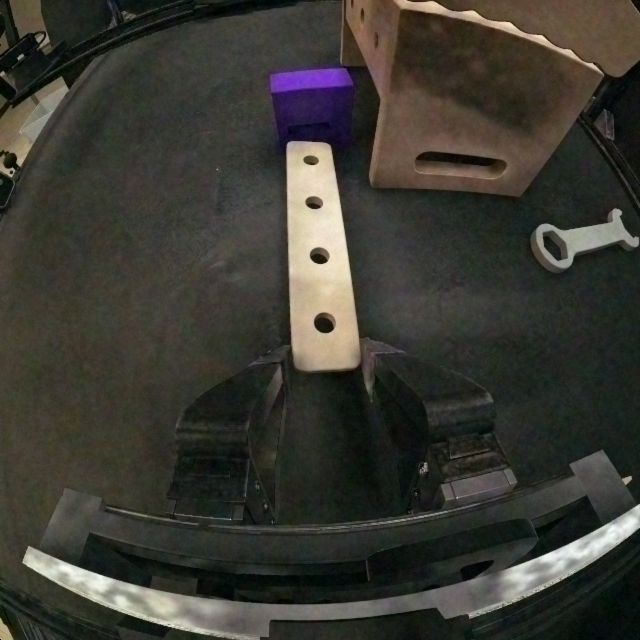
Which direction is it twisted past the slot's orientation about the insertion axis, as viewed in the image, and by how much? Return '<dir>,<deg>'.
clockwise,8
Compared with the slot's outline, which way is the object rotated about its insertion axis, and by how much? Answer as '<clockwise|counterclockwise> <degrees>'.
clockwise 8
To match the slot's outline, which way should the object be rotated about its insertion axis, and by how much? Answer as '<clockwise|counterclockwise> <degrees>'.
counterclockwise 8
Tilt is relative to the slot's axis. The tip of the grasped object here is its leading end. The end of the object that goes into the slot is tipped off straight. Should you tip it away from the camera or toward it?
toward
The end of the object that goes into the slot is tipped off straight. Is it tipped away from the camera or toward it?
away
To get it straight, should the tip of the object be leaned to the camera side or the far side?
Lean it 3° to the camera side.
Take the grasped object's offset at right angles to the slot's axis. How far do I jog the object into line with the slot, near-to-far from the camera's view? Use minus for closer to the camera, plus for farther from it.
-2.8 mm
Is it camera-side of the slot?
No.
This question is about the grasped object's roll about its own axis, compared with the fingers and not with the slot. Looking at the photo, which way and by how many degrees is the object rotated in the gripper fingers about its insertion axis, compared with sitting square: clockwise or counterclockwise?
clockwise, 8°
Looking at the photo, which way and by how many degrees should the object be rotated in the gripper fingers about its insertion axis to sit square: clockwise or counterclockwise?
counterclockwise, 8°
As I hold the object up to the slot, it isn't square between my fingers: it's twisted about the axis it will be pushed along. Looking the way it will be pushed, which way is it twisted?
Clockwise
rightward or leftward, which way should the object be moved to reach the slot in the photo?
rightward
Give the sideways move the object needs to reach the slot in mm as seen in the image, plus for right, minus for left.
+3.1 mm
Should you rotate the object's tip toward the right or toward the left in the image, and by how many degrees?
Toward the left, 3°
